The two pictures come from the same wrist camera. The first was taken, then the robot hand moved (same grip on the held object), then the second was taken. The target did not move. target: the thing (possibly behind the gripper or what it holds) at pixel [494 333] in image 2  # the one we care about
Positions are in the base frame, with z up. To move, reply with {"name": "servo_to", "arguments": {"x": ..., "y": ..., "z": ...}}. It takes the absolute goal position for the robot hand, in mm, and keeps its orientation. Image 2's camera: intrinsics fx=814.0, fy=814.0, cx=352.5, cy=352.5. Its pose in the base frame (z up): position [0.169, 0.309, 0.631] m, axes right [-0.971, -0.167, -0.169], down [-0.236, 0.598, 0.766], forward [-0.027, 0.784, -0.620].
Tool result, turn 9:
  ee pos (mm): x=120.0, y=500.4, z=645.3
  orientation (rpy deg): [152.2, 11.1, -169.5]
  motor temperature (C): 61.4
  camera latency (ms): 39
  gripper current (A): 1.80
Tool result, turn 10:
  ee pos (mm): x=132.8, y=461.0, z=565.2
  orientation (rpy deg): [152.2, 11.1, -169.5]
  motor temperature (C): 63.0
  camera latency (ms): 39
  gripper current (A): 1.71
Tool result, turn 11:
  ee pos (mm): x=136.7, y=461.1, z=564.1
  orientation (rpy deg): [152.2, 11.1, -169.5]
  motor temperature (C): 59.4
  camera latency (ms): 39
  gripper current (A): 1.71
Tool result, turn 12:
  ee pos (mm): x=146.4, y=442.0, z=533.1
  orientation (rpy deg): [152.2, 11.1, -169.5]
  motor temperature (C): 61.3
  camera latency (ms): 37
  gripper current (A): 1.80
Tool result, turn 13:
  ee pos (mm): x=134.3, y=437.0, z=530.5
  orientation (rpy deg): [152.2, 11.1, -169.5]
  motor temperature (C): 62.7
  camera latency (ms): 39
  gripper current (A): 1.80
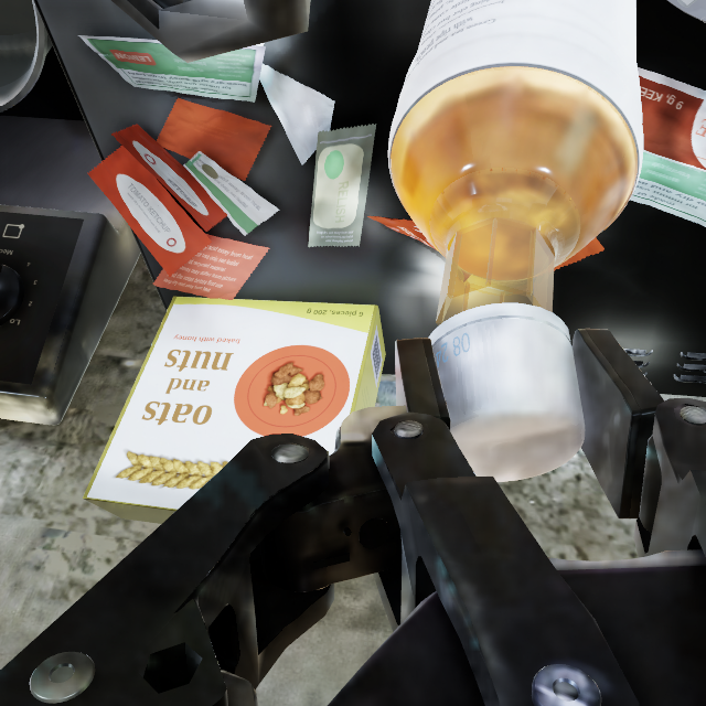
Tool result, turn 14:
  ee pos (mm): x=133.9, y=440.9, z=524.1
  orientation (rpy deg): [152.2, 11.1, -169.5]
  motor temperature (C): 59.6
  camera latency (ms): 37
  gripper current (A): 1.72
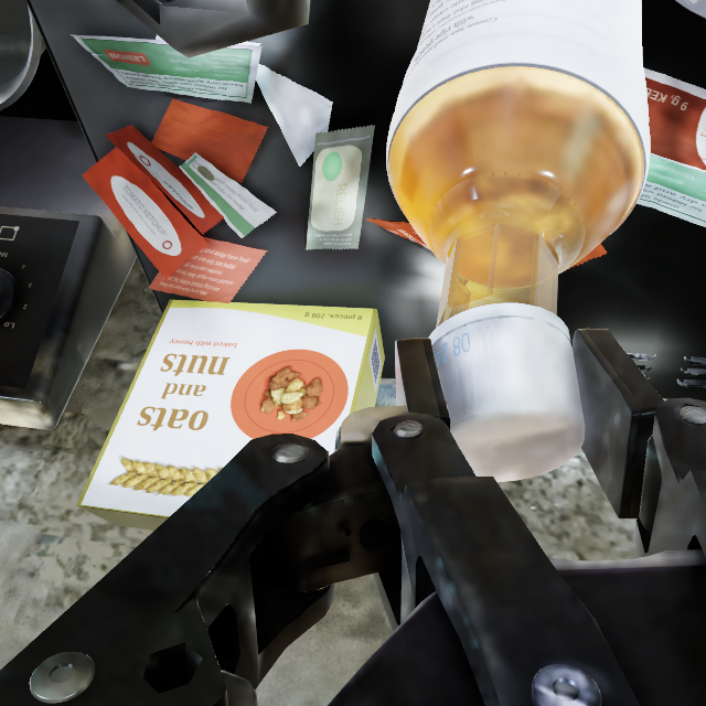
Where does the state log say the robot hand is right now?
x=133.9, y=440.9, z=524.1

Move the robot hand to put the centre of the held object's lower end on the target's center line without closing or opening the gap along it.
{"name": "servo_to", "arguments": {"x": 134.5, "y": 441.1, "z": 524.1}}

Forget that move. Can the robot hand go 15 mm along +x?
{"name": "servo_to", "arguments": {"x": 148.9, "y": 440.9, "z": 524.1}}

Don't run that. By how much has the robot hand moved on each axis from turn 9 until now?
x=13.9, y=-59.5, z=-121.2
